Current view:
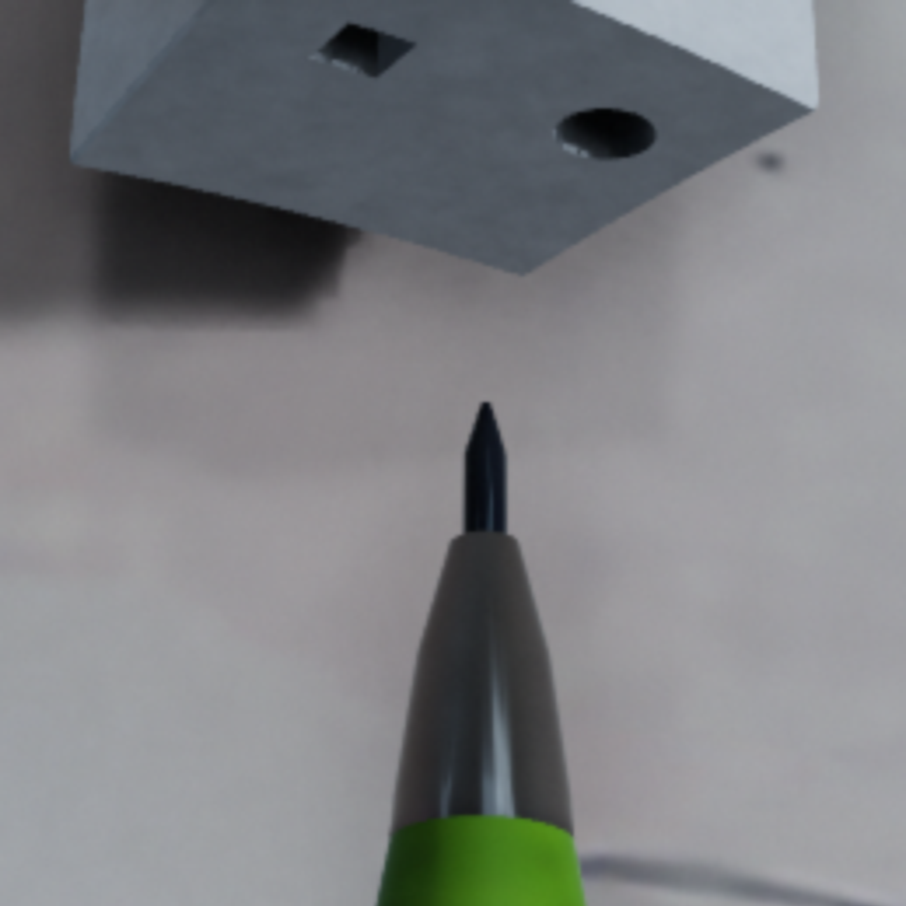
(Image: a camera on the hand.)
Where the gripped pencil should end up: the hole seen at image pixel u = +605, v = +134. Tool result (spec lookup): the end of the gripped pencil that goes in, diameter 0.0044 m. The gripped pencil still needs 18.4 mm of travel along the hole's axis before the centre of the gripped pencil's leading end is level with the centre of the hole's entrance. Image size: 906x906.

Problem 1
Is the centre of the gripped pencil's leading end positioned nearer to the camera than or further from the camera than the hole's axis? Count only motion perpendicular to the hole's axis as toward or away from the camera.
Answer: Nearer

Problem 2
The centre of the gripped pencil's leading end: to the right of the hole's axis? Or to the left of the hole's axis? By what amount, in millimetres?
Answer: Left, 5.7 mm

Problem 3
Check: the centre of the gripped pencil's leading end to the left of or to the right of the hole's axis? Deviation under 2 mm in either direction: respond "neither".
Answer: Left

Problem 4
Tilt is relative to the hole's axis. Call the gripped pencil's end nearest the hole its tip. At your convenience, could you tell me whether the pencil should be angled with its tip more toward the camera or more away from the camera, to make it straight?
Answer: Toward

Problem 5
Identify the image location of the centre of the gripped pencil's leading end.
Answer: [486, 404]

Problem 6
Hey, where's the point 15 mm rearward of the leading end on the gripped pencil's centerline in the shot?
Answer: [481, 679]

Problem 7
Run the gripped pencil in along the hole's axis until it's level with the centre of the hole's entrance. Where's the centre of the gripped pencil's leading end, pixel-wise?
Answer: [488, 110]

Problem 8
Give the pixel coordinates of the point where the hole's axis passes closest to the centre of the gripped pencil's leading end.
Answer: [608, 425]

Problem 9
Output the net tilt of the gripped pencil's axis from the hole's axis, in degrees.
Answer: 5°
